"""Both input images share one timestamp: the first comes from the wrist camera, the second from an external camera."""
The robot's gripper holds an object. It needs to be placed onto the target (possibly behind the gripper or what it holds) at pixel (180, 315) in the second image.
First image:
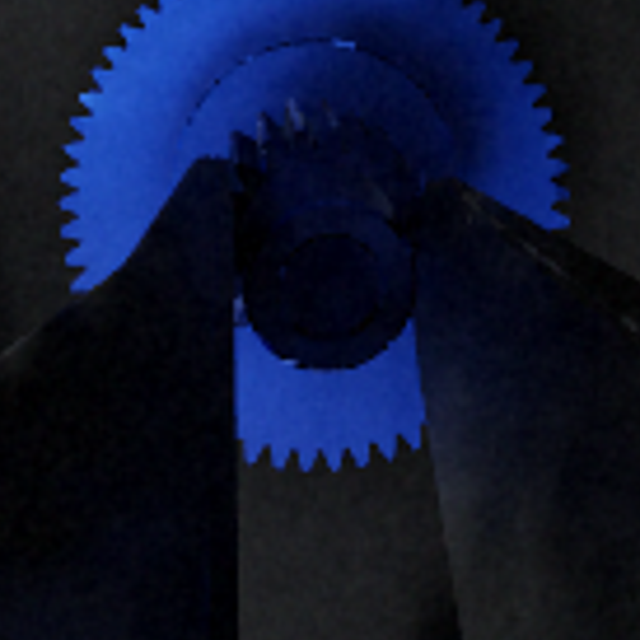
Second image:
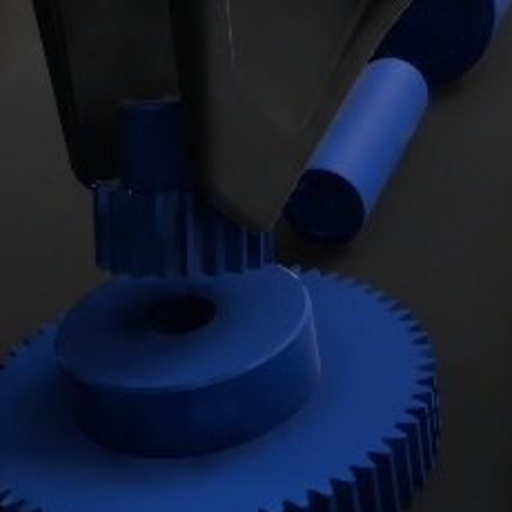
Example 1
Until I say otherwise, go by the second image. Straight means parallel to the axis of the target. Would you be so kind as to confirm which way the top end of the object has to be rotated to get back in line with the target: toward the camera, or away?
Toward
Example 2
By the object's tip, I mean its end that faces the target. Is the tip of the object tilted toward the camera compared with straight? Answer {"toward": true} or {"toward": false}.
{"toward": true}
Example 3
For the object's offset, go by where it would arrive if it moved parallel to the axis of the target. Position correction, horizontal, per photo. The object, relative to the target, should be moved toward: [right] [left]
Left
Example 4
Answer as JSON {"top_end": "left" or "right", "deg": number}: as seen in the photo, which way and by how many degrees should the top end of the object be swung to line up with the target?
{"top_end": "left", "deg": 10}
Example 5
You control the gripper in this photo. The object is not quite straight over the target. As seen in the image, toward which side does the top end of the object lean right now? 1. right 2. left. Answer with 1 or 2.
1
